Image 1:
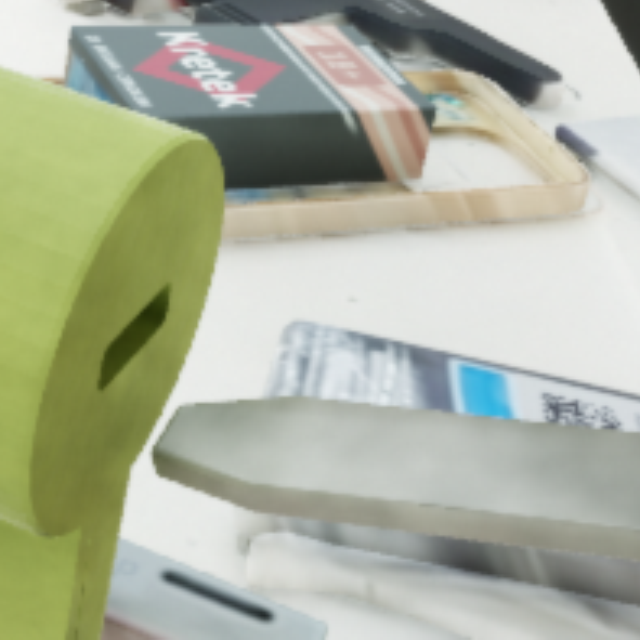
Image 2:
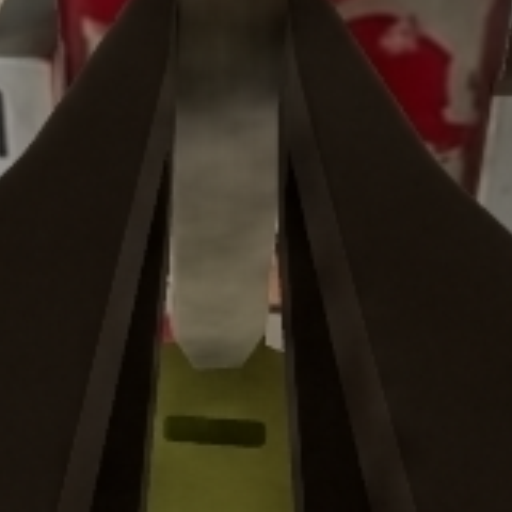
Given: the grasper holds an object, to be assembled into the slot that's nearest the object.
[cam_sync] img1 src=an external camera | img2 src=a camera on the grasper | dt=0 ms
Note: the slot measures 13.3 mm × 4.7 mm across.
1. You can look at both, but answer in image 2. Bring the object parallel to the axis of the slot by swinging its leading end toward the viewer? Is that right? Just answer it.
yes
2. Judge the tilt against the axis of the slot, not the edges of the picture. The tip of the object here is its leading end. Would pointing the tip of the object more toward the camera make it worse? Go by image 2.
No
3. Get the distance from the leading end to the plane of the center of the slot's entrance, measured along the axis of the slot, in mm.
4.1 mm
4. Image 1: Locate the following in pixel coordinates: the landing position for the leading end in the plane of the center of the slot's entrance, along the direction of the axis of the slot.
(123, 422)
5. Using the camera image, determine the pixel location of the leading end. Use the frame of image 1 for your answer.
(165, 439)
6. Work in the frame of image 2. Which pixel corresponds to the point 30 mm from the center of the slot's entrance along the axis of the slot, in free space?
(217, 271)
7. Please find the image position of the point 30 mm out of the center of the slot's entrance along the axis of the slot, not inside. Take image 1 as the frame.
(465, 461)
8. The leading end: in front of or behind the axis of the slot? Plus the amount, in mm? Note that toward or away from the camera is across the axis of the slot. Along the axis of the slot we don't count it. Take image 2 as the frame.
behind, 9.5 mm
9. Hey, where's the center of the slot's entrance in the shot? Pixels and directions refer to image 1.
(135, 335)
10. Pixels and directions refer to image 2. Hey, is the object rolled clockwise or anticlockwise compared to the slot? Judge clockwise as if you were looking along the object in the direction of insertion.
anticlockwise
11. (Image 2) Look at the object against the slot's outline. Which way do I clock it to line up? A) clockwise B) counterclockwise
A
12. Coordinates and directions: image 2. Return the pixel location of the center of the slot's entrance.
(214, 431)
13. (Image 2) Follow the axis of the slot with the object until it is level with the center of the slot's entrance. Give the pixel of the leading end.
(217, 379)
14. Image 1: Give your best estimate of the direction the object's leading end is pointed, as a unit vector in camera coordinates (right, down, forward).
[-0.92, -0.01, 0.39]
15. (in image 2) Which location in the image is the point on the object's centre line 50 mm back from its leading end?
(225, 161)
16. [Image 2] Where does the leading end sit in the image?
(217, 359)
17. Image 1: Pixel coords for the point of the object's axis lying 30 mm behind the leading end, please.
(494, 477)
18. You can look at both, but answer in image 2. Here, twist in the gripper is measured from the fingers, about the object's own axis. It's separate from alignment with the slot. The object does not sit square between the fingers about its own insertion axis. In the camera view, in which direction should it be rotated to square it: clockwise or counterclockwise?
Clockwise
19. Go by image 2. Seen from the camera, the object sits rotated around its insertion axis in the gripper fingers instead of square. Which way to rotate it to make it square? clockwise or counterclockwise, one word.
clockwise
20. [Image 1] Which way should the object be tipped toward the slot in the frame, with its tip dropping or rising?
rising
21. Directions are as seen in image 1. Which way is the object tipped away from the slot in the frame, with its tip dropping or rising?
dropping
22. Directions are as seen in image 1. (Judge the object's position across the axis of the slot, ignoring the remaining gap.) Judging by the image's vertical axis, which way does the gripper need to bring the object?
Up
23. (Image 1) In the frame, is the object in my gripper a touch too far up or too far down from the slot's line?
down
